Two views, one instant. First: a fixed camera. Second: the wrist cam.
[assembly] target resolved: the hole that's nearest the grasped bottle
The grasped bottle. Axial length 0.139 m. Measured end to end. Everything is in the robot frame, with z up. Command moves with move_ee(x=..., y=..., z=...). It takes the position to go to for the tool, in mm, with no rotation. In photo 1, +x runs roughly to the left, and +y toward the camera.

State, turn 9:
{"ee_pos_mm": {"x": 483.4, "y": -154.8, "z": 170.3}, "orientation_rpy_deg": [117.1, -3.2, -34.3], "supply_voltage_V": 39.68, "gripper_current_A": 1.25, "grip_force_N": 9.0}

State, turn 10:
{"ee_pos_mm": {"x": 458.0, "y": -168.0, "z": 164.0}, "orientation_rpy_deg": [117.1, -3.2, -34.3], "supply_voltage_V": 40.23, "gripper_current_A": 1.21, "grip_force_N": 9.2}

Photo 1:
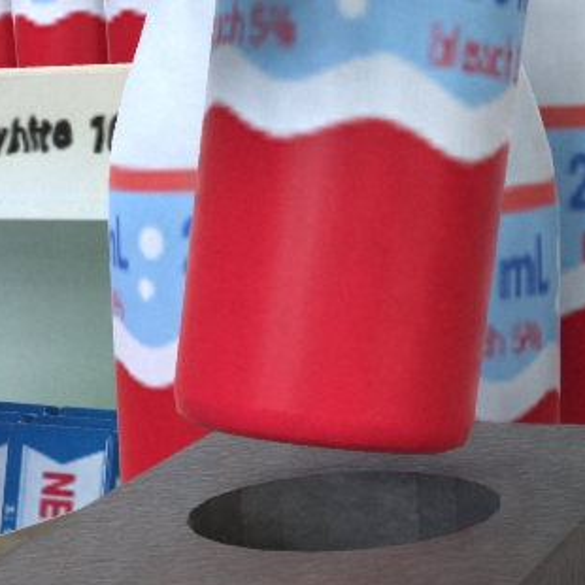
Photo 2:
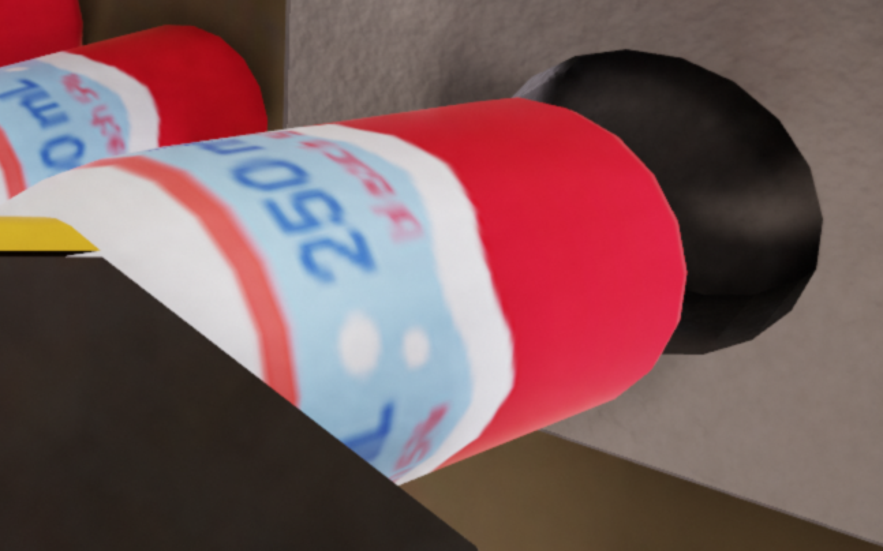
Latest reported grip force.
9.2 N

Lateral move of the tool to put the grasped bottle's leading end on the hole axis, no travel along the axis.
move_ee(x=454.0, y=-155.9, z=164.0)

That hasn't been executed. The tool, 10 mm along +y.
move_ee(x=458.0, y=-158.0, z=164.0)

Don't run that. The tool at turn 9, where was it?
{"x": 483.4, "y": -154.8, "z": 170.3}
